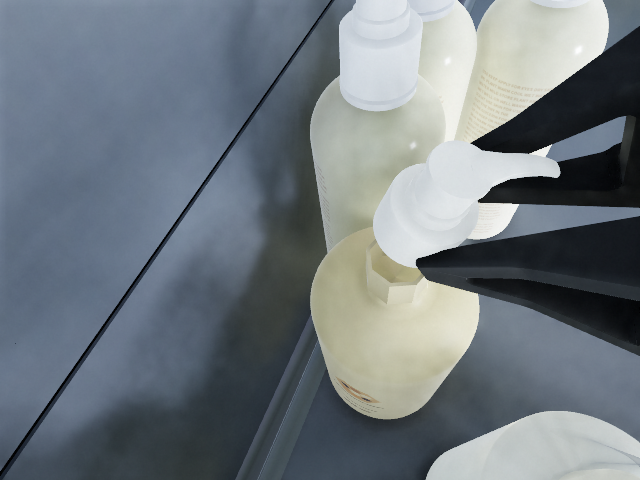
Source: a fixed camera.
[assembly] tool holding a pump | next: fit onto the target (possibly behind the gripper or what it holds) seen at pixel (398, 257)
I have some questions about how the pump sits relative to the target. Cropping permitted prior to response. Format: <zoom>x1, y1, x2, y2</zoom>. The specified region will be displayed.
<zoom>290, 100, 560, 370</zoom>
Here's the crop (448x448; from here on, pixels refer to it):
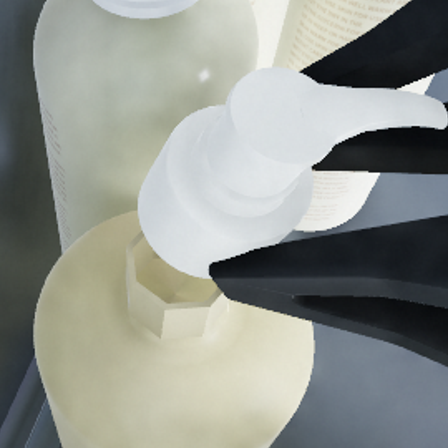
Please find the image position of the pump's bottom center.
(205, 212)
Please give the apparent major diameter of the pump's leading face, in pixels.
140
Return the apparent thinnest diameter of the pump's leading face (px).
121
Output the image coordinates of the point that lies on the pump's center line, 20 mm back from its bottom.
(239, 170)
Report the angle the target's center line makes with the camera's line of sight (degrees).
29
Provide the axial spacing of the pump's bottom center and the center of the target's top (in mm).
7
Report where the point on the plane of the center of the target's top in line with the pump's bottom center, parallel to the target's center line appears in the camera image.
(202, 229)
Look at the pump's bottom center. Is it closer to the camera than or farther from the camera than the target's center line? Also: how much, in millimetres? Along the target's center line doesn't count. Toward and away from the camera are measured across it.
9 mm farther
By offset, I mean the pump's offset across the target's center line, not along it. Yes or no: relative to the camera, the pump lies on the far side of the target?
Yes
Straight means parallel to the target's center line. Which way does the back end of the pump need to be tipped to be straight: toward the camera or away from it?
The back end needs to be tipped away from the camera.
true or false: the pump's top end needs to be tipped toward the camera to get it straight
false
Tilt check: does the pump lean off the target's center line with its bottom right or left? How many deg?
13° left
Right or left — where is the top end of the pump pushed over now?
It is pushed over to the right.
